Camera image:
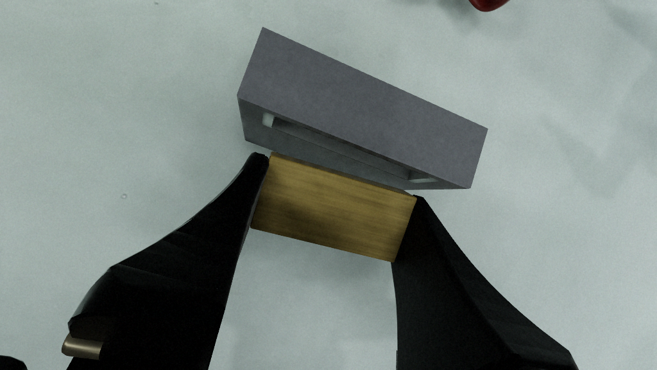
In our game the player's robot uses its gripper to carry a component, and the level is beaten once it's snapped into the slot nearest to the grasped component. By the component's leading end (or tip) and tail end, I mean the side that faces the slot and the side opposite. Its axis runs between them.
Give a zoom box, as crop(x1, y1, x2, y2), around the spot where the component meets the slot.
crop(150, 0, 490, 340)
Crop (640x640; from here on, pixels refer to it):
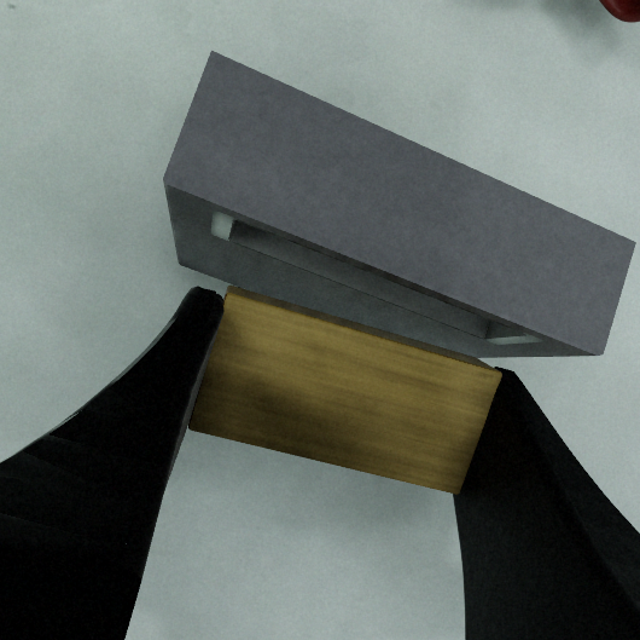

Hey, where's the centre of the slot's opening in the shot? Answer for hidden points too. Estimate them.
(374, 286)

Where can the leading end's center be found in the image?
(364, 328)

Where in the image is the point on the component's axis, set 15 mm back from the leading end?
(342, 396)

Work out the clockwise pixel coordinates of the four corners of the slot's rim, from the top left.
(233, 218), (528, 335), (484, 339), (228, 239)

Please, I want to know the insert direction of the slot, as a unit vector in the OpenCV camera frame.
[0.32, -0.94, 0.10]

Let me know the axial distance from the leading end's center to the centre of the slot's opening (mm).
8

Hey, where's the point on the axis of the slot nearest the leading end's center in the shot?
(361, 325)

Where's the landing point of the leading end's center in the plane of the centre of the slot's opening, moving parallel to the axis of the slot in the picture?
(377, 289)

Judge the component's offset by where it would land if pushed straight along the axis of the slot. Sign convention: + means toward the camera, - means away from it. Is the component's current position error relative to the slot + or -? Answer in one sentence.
The error is -.

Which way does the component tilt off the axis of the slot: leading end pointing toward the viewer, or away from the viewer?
toward

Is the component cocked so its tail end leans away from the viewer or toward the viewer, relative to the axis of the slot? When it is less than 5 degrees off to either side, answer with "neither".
away
